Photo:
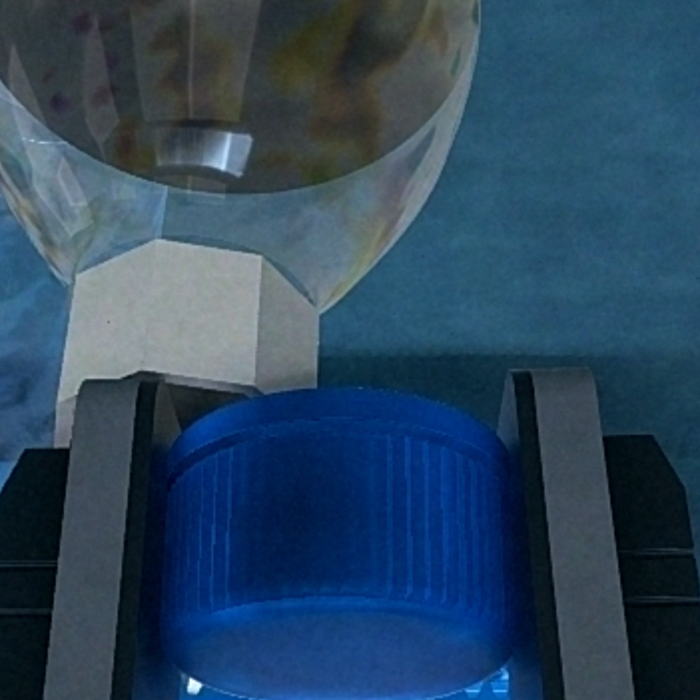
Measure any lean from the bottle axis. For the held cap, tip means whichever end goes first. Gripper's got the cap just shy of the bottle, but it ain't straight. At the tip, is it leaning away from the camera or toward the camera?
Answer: Toward
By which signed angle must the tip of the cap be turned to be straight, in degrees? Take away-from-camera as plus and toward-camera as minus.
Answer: +5°
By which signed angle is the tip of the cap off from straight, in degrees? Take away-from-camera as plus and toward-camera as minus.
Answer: -5°
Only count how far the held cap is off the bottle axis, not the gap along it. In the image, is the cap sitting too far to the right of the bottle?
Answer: Yes
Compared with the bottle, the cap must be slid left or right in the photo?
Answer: Left
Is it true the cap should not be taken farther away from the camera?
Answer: No
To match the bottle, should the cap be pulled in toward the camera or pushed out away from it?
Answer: Pushed out
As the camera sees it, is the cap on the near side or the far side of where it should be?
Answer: the near side
